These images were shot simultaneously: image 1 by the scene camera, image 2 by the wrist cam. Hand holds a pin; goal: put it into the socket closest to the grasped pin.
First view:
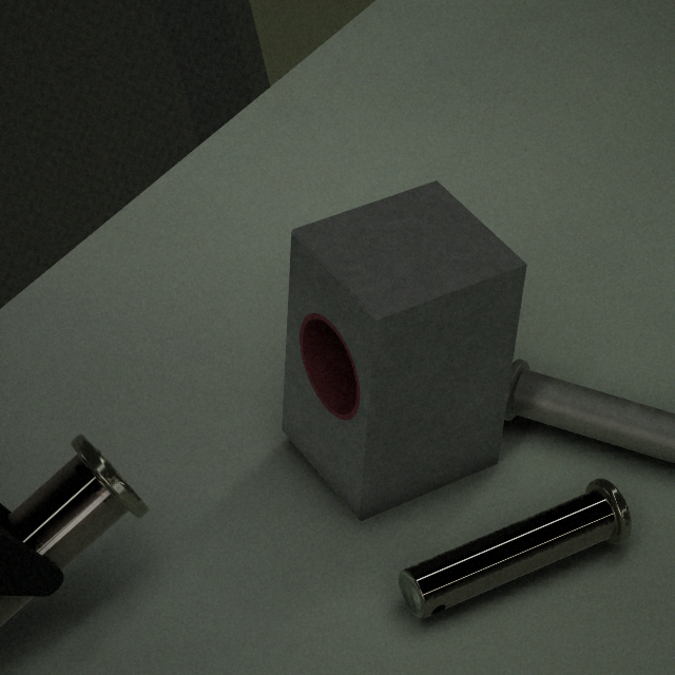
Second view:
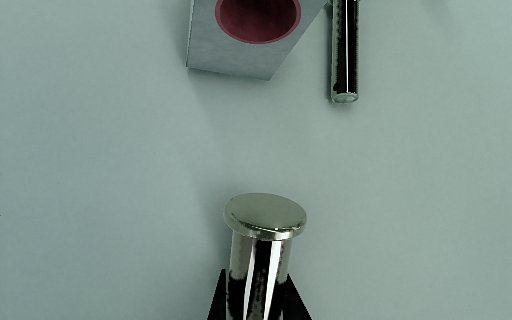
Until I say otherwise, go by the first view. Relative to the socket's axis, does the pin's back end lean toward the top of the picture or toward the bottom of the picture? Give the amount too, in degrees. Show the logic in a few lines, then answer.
Leading end at (116, 470)
20 mm back along its center line: (56, 524)
If it were straight, that would be at (44, 498)
The difference has a component of 28.8 px toward the bottom of the picture
At about 4.0 px/mm, that's 28.8 / 4.0 = 7.2 mm
Its back end leans asin(7.2 / 20) = 21° that way, so its leading end points toward the top of the picture
Answer: 21 deg down

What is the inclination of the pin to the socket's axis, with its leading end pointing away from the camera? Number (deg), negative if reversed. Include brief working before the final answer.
If it were straight, the pin would be seen about 71° from end-on
It's seen about 91° from end-on
Its back end leans 91 - 71 = 20° further from the camera, so its leading end points nearer to the camera
Answer: -20

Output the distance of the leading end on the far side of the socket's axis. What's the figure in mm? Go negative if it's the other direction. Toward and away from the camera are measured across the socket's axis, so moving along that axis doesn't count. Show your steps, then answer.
The first view: leading end at (116, 470), socket at (329, 366)
The second view: leading end at (266, 207), socket at (258, 17)
Let g be the gap along the axis, d the offset away from the first view's camera, and s the offset downward in the first view
s ≈ 5.5 mm
In the first view it looks 59.7 mm out along the axis: 0.9 g + 0.43 d = 59.7
In the second view it looks 3.2 mm across the axis (right is positive): -0.87 d + 0.5 s = 3.2
Solving: g = 66.6 mm, d = -0.5 mm
Answer: -0.5
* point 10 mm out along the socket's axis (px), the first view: (297, 378)
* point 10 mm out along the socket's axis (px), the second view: (257, 42)
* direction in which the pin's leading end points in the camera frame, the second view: [0.10, -0.96, -0.26]
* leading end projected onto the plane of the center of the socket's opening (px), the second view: (266, 26)
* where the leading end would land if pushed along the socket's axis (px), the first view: (337, 385)

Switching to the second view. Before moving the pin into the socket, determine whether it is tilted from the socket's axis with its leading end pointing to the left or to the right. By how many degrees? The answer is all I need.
6 deg right

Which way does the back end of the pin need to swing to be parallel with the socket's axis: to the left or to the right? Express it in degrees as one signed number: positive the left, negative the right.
-6

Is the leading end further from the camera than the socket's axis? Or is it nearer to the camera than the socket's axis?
further

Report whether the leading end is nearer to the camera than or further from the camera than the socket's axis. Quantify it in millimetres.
4.6 mm further
